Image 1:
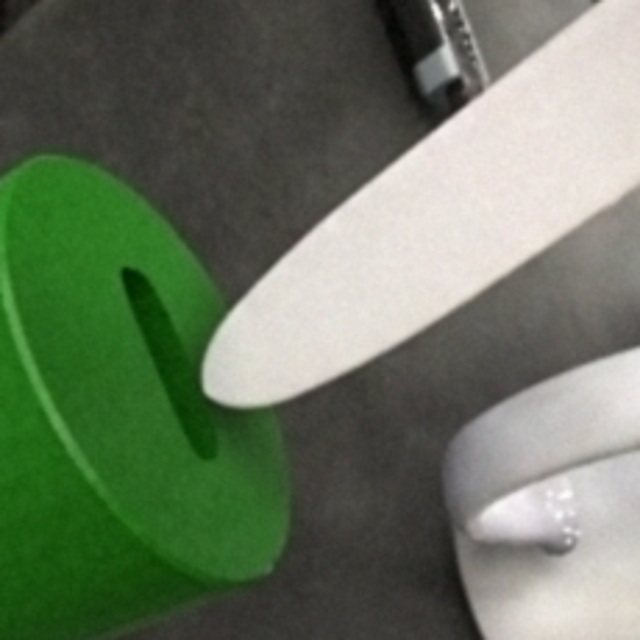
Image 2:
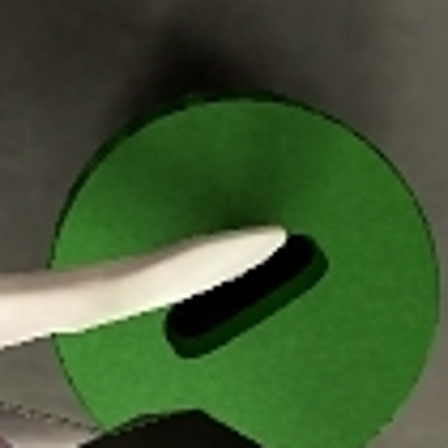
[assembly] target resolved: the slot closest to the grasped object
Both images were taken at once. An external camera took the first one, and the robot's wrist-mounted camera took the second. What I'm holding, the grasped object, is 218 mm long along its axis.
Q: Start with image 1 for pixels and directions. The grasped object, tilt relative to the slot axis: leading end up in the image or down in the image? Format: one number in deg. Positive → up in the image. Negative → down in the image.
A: -9

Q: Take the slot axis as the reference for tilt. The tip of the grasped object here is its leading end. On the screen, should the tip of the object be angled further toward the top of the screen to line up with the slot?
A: Yes

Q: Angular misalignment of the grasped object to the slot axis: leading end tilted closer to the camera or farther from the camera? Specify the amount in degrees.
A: closer, 9 deg

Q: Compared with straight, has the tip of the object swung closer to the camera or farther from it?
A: closer

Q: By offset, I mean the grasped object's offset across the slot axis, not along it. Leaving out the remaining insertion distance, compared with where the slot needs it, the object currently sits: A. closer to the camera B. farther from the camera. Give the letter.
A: B

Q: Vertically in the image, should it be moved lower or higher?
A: Higher

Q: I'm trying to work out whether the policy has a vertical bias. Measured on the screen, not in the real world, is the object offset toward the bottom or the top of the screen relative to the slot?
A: Bottom

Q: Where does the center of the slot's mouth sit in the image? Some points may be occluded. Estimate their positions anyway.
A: (173, 362)

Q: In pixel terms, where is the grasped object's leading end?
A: (208, 392)

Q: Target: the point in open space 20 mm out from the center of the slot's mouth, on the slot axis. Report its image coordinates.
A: (357, 263)

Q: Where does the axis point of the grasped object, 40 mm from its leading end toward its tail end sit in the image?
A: (570, 127)

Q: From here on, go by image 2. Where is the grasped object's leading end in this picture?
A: (257, 255)

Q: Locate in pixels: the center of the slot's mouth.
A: (243, 292)

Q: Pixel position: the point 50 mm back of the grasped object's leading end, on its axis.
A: (160, 275)

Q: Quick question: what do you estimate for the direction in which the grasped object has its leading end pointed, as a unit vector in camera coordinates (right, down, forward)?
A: [0.25, -0.05, 0.97]

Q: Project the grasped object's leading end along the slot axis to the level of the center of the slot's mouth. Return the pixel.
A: (257, 255)

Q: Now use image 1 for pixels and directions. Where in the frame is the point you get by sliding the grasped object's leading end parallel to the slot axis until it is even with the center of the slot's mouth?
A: (200, 397)

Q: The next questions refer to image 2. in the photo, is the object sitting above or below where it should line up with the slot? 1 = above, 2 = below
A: 1

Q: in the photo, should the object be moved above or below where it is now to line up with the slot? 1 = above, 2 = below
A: 2
